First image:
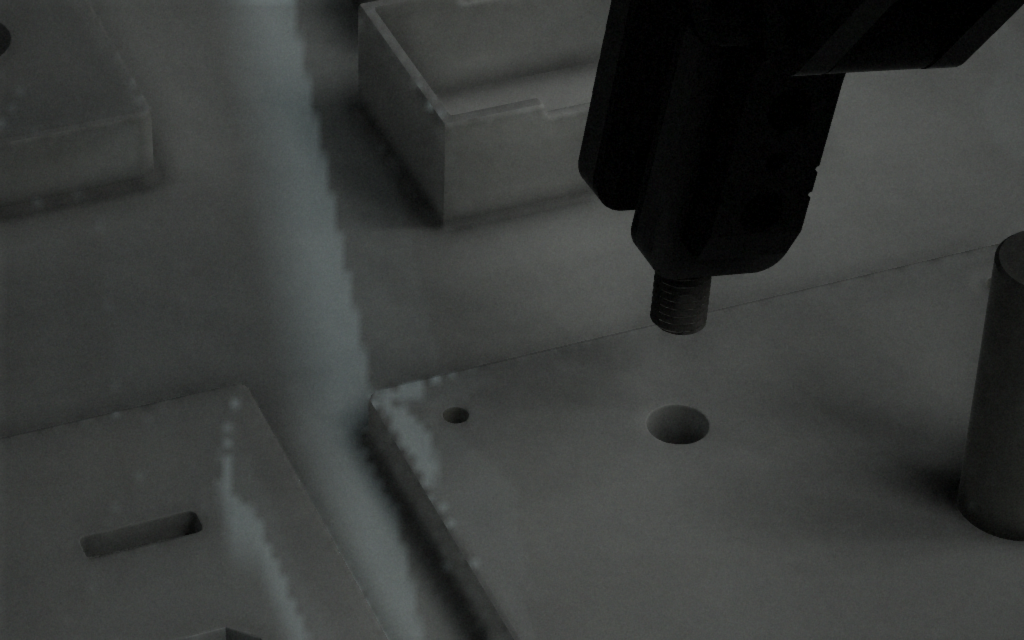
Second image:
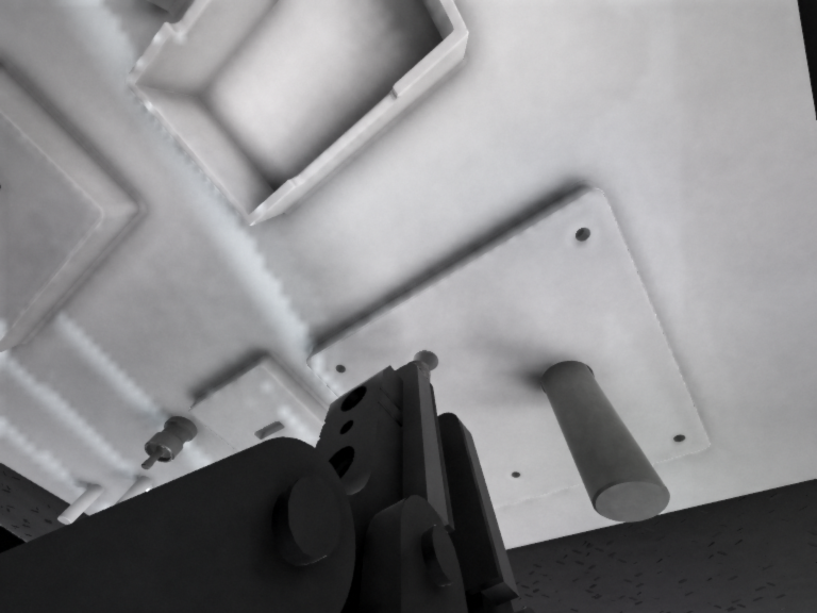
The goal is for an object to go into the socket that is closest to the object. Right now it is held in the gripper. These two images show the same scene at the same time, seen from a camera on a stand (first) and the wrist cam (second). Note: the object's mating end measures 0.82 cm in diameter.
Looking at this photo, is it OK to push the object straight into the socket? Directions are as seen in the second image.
Not yet. Move the object 2.4 mm right and 6.4 mm farther from the camera. Then push it straight in.
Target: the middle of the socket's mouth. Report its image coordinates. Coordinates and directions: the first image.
[677, 423]
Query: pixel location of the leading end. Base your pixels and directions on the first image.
[678, 319]
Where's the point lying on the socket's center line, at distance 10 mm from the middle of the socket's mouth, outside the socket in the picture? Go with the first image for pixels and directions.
[682, 369]
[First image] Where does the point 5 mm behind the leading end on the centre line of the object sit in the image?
[681, 291]
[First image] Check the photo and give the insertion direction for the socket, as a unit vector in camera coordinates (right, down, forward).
[-0.03, 0.79, 0.61]
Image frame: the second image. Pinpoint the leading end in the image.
[417, 371]
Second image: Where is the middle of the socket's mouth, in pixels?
[425, 361]
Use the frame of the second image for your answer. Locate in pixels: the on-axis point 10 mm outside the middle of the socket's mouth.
[423, 379]
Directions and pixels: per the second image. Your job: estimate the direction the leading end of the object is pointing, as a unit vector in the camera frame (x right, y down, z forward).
[0.08, -0.42, 0.90]
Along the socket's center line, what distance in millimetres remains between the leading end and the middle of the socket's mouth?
13.8 mm
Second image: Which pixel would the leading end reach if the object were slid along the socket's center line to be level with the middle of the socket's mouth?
[420, 345]
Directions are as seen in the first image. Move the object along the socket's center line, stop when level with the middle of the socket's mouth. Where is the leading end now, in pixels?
[672, 394]
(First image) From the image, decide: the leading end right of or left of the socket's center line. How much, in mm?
1.2 mm left
